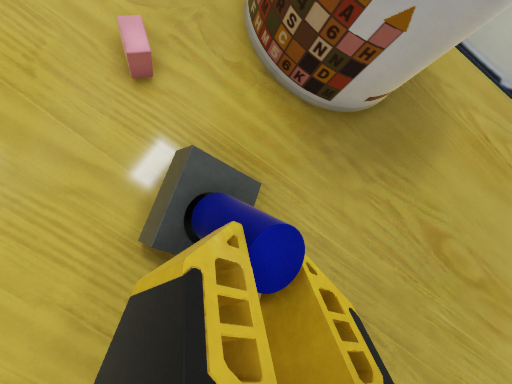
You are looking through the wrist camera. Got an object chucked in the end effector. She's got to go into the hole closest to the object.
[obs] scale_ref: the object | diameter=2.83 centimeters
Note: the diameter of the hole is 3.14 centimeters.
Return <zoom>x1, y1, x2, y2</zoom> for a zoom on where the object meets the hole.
<zoom>120, 130, 320, 330</zoom>
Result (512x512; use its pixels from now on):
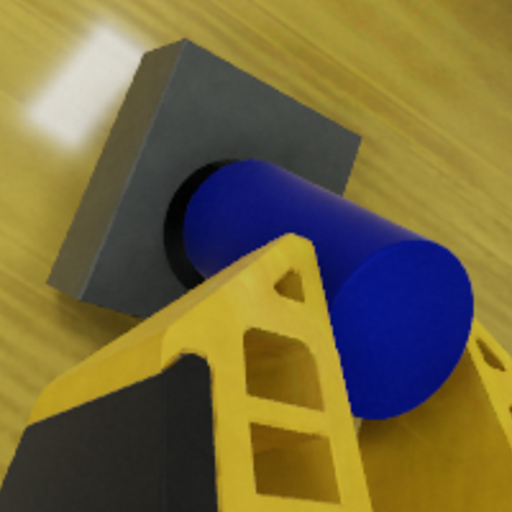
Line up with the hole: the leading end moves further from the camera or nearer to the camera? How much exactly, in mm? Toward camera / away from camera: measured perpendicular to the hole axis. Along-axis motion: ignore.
0 mm
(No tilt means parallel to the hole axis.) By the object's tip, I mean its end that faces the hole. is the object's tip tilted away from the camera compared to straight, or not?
yes
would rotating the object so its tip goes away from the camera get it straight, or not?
no
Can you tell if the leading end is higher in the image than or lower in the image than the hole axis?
higher
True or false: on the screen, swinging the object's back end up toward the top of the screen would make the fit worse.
False
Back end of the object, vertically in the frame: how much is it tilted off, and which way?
13°, down
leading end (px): x=245, y=223
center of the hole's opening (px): x=231, y=230
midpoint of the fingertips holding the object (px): x=353, y=274
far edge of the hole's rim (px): x=291, y=238
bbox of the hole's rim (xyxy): [163, 159, 291, 302]
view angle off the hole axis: 28°
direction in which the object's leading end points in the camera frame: [-0.52, -0.21, 0.83]
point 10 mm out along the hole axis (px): x=253, y=233
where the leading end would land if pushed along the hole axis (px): x=234, y=221
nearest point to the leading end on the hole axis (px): x=242, y=232
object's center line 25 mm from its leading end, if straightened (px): x=309, y=231
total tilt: 13°
